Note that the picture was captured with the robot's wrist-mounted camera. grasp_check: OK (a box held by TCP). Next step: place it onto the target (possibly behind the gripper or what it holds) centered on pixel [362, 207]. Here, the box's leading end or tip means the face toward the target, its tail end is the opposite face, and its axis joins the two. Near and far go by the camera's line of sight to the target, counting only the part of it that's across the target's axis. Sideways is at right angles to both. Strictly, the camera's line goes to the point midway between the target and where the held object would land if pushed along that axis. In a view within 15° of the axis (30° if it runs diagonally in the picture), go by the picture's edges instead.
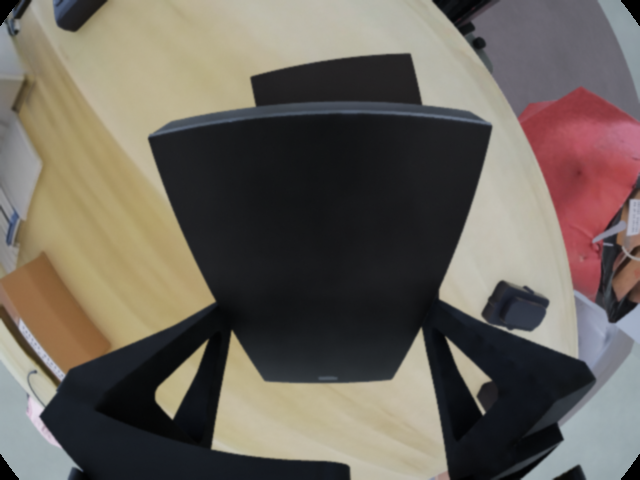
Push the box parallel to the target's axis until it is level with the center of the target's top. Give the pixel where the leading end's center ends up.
(322, 265)
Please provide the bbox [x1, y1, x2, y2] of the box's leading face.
[170, 110, 470, 364]
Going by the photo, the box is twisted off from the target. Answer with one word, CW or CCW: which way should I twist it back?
CCW
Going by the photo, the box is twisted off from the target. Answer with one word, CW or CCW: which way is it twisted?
CW
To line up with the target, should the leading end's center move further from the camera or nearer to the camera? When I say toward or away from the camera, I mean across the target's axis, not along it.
Nearer
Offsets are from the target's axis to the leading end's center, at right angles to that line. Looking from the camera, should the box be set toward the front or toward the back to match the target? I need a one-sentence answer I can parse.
It should be set toward the front.
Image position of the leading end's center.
(325, 297)
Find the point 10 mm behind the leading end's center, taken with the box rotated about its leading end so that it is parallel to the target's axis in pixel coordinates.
(326, 309)
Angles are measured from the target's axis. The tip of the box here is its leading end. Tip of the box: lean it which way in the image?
Left
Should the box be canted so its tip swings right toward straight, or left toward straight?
Left
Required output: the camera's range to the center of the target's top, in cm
14.3 cm
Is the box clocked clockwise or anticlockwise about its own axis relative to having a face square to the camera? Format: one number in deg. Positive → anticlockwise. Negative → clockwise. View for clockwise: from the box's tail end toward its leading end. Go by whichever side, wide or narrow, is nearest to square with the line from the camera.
+1
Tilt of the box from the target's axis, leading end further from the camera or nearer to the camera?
Nearer
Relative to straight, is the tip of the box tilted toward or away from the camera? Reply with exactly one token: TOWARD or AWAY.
TOWARD
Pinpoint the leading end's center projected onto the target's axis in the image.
(377, 224)
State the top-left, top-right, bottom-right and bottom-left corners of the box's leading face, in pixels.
(170, 121), (470, 110), (390, 362), (266, 364)
